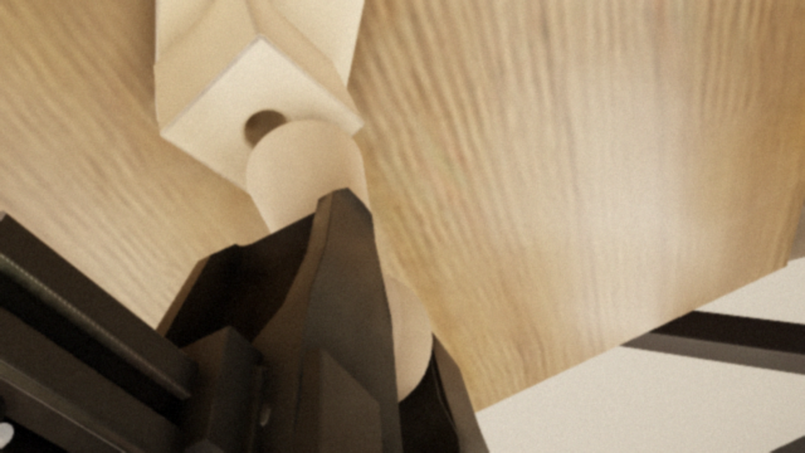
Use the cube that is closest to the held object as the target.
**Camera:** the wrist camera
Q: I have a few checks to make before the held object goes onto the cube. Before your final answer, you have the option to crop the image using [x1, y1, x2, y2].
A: [160, 0, 550, 390]
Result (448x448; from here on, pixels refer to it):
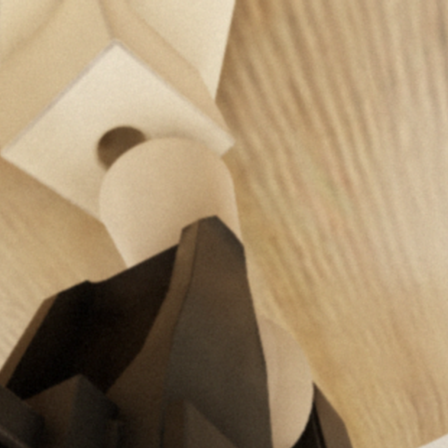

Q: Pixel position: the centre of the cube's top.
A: [124, 150]

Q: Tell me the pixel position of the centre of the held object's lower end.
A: [167, 198]

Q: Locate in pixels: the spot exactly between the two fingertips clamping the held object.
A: [210, 336]

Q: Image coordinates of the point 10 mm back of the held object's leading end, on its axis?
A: [177, 226]

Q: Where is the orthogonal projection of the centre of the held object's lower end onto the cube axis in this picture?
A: [130, 170]

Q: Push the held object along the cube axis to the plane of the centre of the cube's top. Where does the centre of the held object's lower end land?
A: [160, 177]

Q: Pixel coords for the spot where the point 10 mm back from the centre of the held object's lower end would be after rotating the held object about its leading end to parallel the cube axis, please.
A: [179, 231]

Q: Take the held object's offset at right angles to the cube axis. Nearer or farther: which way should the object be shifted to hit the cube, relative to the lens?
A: Nearer

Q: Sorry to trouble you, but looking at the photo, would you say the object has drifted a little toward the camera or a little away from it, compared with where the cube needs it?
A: away

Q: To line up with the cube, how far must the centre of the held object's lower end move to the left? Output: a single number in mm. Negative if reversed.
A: +4.7

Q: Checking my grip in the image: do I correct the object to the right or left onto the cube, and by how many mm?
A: Left, 4.7 mm

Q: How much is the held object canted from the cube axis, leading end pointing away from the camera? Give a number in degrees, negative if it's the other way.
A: +7

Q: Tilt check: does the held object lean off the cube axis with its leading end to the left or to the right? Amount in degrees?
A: Right, 1°
